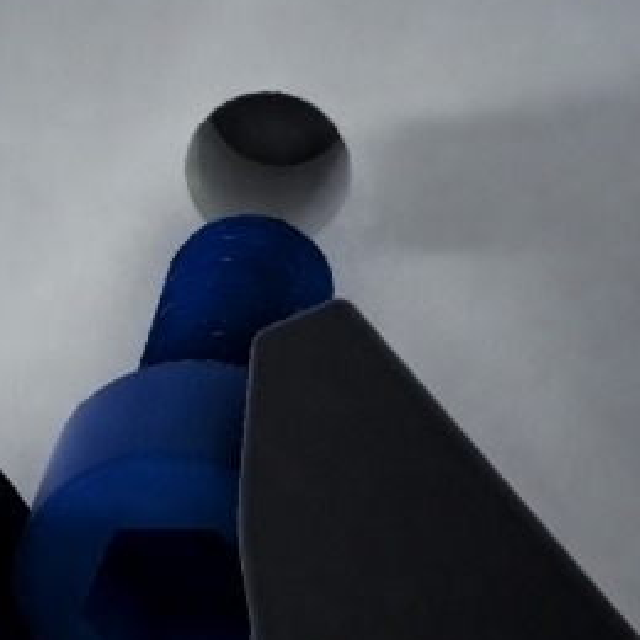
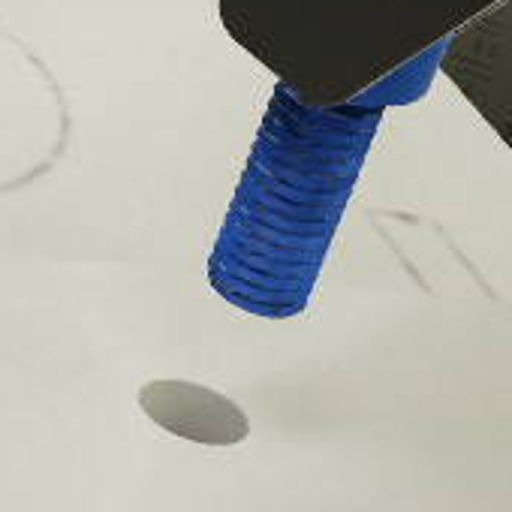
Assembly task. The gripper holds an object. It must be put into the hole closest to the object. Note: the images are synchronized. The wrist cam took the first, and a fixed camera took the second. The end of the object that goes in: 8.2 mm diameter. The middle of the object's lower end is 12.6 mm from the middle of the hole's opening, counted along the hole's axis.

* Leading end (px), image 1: (251, 285)
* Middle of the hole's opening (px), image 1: (267, 171)
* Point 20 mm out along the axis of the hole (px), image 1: (244, 311)
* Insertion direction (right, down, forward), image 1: [0.12, -0.30, 0.94]
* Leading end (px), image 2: (255, 285)
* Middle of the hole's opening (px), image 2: (194, 410)
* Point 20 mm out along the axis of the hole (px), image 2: (274, 191)
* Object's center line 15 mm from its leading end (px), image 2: (320, 121)
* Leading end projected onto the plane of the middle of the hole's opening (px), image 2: (204, 422)
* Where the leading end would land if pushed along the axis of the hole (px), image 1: (265, 199)

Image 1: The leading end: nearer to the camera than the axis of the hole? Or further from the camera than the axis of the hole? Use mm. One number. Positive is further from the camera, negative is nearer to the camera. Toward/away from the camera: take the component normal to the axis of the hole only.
2

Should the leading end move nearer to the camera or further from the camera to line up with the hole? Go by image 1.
Nearer

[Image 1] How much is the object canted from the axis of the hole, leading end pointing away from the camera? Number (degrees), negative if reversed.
-4

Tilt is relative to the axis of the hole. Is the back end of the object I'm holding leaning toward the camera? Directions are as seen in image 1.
No.

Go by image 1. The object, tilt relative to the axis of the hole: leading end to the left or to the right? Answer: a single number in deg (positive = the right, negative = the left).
2

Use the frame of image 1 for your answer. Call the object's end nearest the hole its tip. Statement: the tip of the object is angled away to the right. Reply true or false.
true

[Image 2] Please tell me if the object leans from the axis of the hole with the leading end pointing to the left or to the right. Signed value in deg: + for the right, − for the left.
-1
